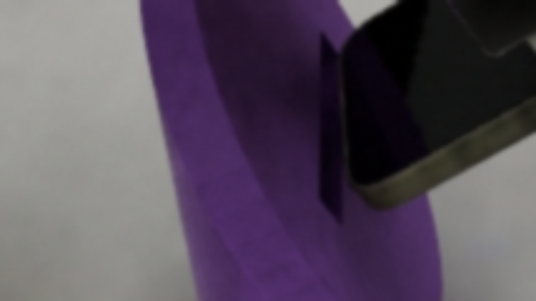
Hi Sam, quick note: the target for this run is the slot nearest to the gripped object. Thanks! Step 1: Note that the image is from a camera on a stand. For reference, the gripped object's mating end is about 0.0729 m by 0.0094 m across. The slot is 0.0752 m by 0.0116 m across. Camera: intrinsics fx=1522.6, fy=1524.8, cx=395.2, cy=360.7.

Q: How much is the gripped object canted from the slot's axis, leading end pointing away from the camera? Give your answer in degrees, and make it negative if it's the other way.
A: 1
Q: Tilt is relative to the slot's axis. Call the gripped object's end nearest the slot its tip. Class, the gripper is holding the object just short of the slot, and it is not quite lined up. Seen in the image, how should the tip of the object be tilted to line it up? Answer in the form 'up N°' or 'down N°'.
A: up 4°
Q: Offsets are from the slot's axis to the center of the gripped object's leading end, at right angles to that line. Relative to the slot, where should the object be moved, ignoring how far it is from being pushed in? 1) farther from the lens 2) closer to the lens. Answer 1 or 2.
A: 1
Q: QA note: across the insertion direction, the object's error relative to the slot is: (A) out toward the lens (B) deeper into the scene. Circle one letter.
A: A
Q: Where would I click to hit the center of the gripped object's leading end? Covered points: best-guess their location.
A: x=349, y=128
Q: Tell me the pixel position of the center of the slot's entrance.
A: x=331, y=123
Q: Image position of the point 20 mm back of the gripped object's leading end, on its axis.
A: x=410, y=92
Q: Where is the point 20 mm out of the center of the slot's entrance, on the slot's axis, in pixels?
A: x=393, y=93
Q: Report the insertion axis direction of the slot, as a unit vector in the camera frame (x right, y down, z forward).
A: [-0.87, 0.35, 0.34]
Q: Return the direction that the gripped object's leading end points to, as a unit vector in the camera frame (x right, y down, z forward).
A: [-0.83, 0.42, 0.36]
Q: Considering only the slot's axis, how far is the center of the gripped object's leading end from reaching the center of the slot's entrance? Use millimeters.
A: 5.6 mm
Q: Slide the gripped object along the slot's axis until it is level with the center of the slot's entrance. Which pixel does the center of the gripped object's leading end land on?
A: x=331, y=136
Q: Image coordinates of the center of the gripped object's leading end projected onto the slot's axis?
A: x=348, y=115
